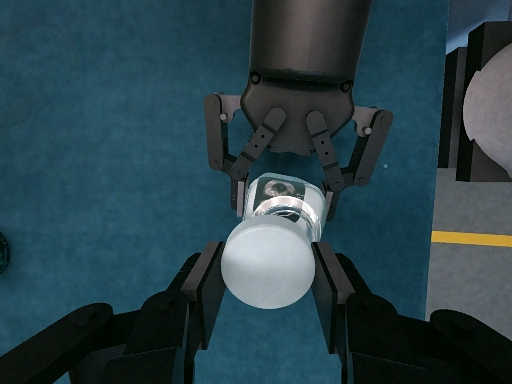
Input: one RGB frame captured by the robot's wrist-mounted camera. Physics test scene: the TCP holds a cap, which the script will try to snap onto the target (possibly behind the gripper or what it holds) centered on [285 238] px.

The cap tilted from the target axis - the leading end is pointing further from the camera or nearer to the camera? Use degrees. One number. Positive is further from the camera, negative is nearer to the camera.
-9
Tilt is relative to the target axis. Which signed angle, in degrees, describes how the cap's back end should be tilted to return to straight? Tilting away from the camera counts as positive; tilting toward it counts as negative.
-9°
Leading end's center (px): [267, 255]
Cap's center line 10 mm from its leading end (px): [267, 267]
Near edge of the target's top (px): [283, 209]
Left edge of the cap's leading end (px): [225, 257]
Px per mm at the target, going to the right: 1.8
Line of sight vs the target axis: 17 degrees
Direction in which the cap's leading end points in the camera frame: [0.06, -0.25, 0.97]
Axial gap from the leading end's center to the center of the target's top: 26 mm
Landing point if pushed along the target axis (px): [268, 238]
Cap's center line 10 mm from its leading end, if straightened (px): [267, 264]
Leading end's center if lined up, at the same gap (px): [288, 255]
